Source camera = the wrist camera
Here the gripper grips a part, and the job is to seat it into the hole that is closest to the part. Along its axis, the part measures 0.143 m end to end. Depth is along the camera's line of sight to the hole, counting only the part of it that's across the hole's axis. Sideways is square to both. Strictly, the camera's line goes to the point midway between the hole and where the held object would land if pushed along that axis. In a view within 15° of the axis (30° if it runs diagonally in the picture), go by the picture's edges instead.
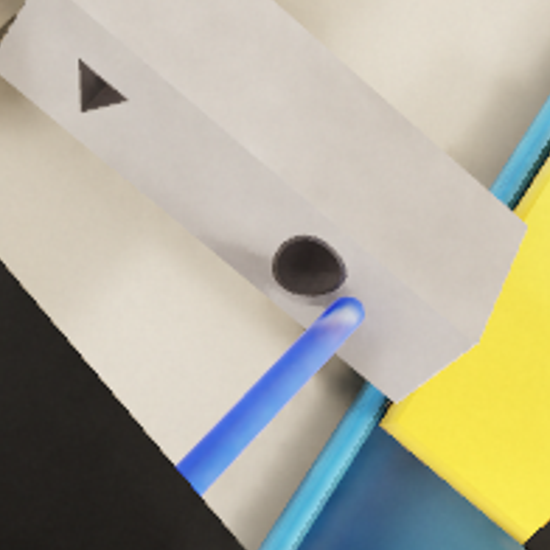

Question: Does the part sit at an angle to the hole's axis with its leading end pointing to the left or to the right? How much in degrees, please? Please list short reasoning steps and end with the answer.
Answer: Leading end at [352, 305]
30 mm back along its center line: [253, 411]
If it were straight, that would be at [288, 423]
The difference has a component of 36.0 px to the left
At about 6.52 px/mm, that's 36.0 / 6.52 = 5.5 mm
Its rear end leans asin(5.5 / 30) = 11° that way, so its leading end points to the right
So: Right, 11 degrees

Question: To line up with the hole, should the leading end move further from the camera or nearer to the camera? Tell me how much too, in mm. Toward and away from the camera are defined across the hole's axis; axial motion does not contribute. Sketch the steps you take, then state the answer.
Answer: Leading end at [352, 305], hole at [307, 268]
Gap along the axis ≈ 0.5 mm
Pushed straight in, it lands at [353, 304]
Its miss has a component of 7.5 px further from the camera
Scale that way ≈ 4.41 px/mm
Offset = 7.5 / 4.41 = 1.7 mm
So: Nearer, 1.7 mm

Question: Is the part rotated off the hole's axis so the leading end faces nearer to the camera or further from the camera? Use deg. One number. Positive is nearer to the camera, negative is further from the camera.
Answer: 5

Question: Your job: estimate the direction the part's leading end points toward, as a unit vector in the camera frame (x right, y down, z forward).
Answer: [0.54, -0.58, 0.61]

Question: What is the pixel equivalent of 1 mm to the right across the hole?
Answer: 6.0

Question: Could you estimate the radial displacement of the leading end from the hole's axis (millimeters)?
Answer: 9.8 mm
